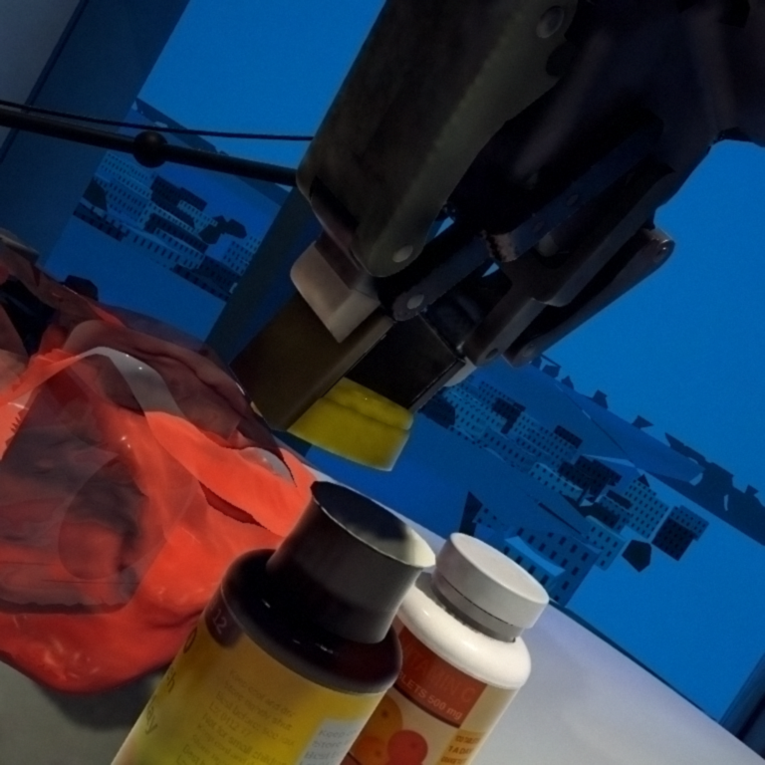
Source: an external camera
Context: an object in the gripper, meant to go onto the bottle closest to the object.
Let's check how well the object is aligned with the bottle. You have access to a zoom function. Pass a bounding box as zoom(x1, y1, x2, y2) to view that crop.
zoom(110, 210, 540, 640)
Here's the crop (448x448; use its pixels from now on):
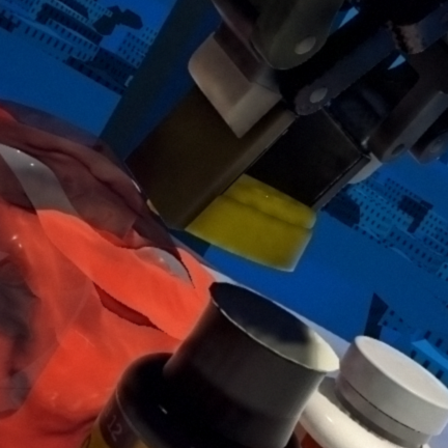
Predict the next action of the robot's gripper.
Swing the object's top 7° to the right and 4° toward the viewer, pivoting on its leading end. Move the object 22 mm to the right and 9 mm toward the viewer. Then slide it straight on.
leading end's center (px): (220, 235)
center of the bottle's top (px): (274, 324)
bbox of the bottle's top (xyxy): [209, 281, 339, 371]
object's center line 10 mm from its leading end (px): (237, 199)
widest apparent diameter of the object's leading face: 162 px
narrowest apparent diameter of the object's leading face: 20 px
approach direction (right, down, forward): [-0.52, 0.85, 0.11]
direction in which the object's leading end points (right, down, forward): [-0.42, 0.91, 0.03]
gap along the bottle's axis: 9 mm
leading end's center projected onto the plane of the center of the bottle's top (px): (201, 267)
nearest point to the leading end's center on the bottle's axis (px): (295, 291)
